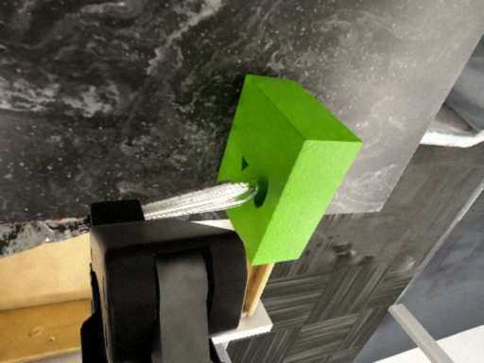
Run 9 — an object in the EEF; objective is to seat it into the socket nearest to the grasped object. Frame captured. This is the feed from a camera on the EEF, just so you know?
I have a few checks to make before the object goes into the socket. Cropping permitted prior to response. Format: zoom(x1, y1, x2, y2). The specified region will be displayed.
zoom(150, 120, 310, 280)
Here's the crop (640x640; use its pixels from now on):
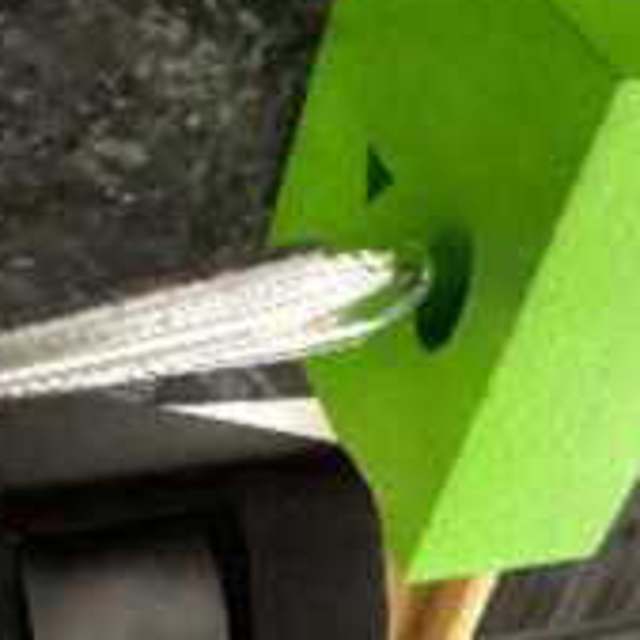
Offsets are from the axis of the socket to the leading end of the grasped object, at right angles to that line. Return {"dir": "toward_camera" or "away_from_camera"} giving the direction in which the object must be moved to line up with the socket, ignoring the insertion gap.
{"dir": "toward_camera"}
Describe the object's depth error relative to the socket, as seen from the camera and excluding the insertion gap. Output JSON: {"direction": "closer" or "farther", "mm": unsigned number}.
{"direction": "farther", "mm": 3.7}
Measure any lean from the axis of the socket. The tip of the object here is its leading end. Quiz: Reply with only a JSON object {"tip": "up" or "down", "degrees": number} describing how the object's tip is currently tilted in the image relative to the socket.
{"tip": "up", "degrees": 7}
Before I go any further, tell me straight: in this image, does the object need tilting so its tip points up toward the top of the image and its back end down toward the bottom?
No
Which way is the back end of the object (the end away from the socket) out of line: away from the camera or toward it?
Toward it
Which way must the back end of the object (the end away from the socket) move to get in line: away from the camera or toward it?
Away from the camera
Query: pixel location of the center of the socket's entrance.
[442, 287]
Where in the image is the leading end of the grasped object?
[428, 273]
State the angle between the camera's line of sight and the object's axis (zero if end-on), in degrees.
53
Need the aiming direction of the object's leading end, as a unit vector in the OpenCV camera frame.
[0.81, -0.13, 0.57]
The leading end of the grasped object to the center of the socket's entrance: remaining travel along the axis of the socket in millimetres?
0.5 mm
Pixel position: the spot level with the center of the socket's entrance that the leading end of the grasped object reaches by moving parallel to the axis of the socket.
[430, 273]
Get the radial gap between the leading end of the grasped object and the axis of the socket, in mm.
4.3
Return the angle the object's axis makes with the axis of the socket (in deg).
11
